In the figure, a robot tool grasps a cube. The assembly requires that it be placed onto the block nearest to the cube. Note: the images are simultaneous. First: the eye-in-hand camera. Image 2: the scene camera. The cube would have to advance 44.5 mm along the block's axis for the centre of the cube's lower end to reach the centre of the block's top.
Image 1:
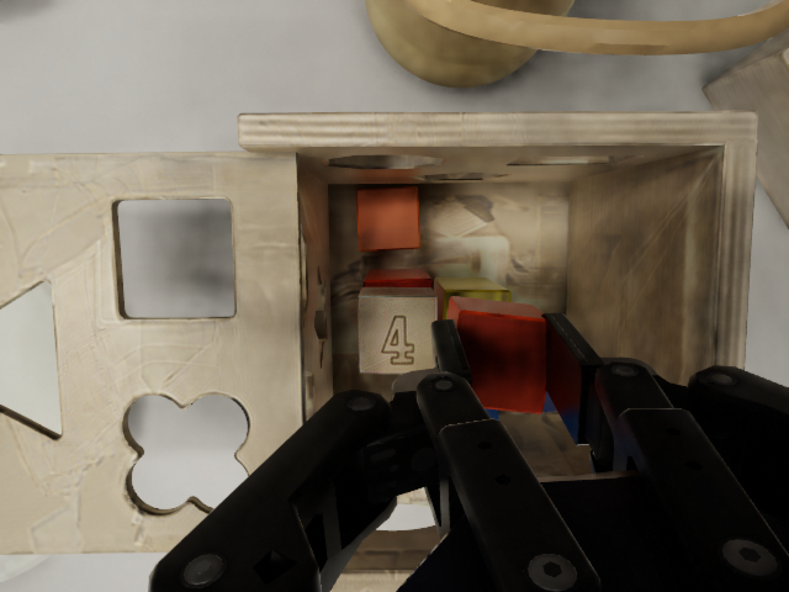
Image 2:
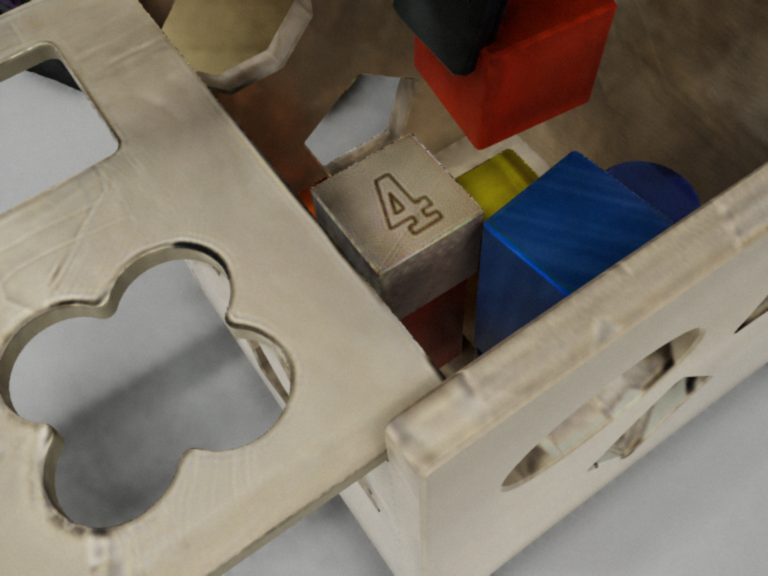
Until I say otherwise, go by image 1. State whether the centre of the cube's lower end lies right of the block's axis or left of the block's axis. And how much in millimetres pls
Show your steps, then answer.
Leading end at (486, 341), block at (477, 323)
Gap along the axis ≈ 44.5 mm
Pushed straight on, it lands at (468, 319)
Its miss has a component of 8.5 px left
Scale that way ≈ 2.41 px/mm
Offset = 8.5 / 2.41 = 3.5 mm
Final answer: left, 3.5 mm
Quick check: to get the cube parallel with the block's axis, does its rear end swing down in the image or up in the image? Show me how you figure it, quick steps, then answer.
Leading end at (486, 341)
20 mm back along its center line: (497, 357)
If it were straight, that would be at (497, 354)
The difference has a component of 2.6 px down in the image
At about 3.24 px/mm, that's 2.6 / 3.24 = 0.8 mm
Its rear end leans asin(0.8 / 20) = 2° that way, so its leading end points up in the image
Final answer: up
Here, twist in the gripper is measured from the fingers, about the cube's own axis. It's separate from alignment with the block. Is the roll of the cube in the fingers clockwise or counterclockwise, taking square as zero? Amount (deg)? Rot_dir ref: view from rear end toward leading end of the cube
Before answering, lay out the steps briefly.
Across its leading end, its midline runs from (444, 336) to (528, 346)
Square in the fingers, that would run from (443, 344) to (528, 338)
So it's rolled about 10° clockwise
Final answer: clockwise, 10°
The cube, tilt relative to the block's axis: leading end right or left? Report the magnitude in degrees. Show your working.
Leading end at (486, 341)
20 mm back along its center line: (497, 357)
If it were straight, that would be at (497, 354)
The difference has a component of 0.1 px right
At about 3.31 px/mm, that's 0.1 / 3.31 = 0.0 mm
Its rear end leans asin(0.0 / 20) = 0° that way
Final answer: 0°
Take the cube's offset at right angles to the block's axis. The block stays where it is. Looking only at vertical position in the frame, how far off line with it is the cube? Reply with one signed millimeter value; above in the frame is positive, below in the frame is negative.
+1.6 mm
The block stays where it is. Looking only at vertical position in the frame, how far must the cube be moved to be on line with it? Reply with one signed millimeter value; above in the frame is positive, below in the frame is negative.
-1.6 mm
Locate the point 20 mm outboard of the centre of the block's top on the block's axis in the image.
(484, 332)
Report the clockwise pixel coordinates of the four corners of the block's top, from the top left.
(443, 289), (512, 290), (509, 357), (442, 356)
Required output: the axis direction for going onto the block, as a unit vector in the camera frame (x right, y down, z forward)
[-0.01, -0.12, 0.99]
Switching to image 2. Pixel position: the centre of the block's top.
(501, 200)
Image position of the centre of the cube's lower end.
(499, 83)
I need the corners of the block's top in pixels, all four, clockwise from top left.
(428, 191), (510, 144), (576, 210), (491, 262)
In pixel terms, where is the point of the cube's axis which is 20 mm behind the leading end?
(509, 12)
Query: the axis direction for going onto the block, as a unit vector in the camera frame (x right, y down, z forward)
[0.05, 0.50, 0.87]
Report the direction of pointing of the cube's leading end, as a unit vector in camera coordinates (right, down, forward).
[0.03, 0.47, 0.88]
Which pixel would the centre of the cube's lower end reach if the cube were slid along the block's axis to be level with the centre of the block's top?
(487, 203)
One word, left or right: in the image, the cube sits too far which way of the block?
left
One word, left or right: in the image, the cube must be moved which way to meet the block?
right
